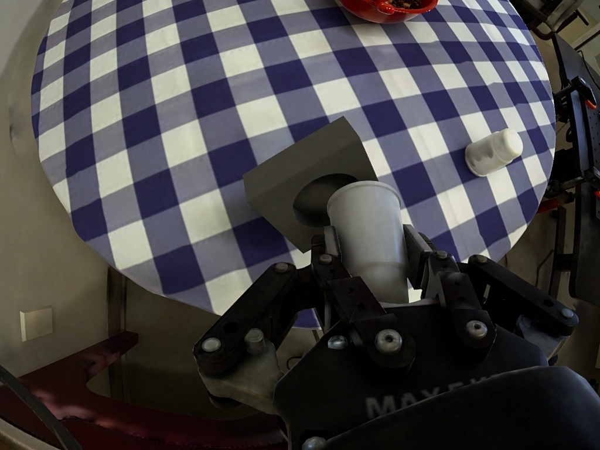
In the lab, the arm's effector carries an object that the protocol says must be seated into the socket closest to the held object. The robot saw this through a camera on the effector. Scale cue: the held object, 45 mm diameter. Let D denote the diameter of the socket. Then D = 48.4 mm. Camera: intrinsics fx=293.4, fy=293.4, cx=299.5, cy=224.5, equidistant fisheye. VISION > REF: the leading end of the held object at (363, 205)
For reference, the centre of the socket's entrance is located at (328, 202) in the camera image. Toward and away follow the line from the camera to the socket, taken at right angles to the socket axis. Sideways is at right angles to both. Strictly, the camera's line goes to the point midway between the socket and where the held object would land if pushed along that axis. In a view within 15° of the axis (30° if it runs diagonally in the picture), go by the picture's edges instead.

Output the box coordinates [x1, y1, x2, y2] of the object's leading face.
[327, 180, 400, 226]
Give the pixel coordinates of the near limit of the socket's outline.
(315, 179)
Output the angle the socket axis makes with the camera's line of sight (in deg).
49
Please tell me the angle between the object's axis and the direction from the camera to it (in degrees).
52
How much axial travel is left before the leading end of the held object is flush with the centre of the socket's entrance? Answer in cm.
1.59 cm
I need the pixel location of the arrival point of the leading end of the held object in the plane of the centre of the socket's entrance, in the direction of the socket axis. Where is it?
(354, 188)
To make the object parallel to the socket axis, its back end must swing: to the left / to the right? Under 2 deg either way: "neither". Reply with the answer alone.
Right
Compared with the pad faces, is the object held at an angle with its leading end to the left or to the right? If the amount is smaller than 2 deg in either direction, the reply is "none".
none
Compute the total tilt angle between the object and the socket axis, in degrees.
16
